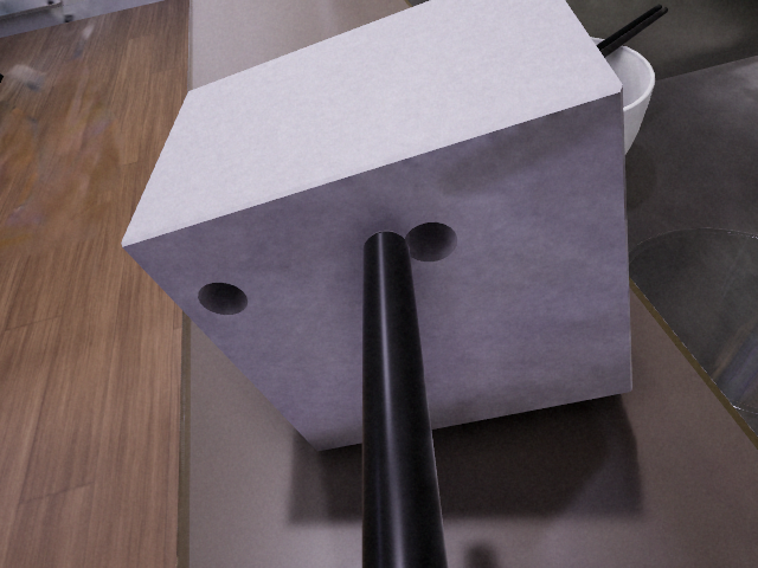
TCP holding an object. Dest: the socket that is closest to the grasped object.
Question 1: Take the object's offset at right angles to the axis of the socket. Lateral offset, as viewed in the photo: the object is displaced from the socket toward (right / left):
Left
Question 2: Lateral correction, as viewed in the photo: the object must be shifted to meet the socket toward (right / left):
Right
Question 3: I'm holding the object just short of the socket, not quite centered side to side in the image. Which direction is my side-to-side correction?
Rightward.
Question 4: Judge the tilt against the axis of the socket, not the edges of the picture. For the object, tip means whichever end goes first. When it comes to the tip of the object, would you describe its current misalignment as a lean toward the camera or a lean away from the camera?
Away
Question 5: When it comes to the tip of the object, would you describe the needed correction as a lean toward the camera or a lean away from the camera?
Toward
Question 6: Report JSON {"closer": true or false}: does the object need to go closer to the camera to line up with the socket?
{"closer": false}
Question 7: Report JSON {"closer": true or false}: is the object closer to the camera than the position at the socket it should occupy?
{"closer": true}
